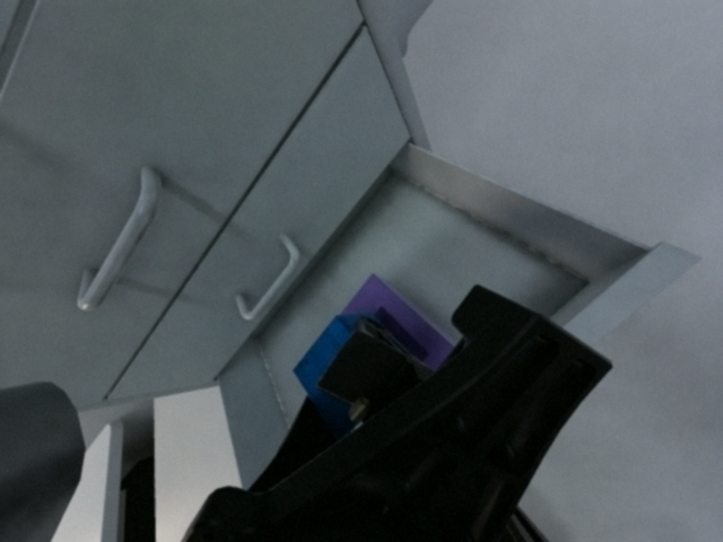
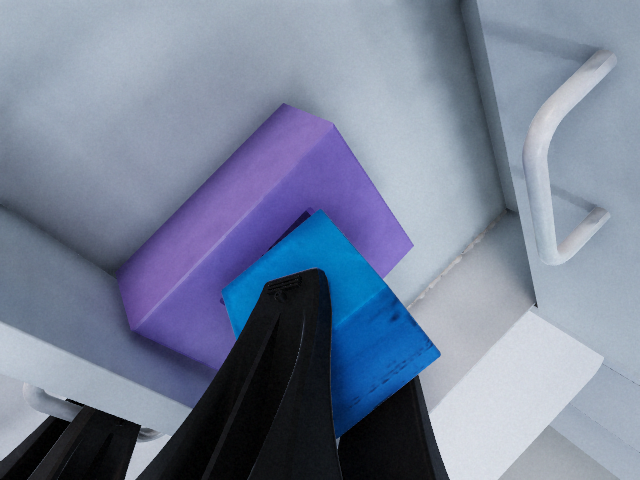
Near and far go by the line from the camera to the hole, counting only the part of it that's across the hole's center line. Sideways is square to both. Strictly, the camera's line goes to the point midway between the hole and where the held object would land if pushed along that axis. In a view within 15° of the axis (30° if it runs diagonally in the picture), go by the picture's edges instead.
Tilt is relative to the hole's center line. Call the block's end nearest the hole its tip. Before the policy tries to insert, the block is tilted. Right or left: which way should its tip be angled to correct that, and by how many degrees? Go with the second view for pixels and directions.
Left, 9 degrees
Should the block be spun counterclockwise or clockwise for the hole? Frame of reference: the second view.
Counterclockwise
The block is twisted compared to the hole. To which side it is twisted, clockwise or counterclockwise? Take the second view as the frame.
Clockwise
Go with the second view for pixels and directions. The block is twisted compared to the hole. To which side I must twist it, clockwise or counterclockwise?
Counterclockwise
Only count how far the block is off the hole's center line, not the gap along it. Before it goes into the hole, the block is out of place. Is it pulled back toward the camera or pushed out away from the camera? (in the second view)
Pulled back
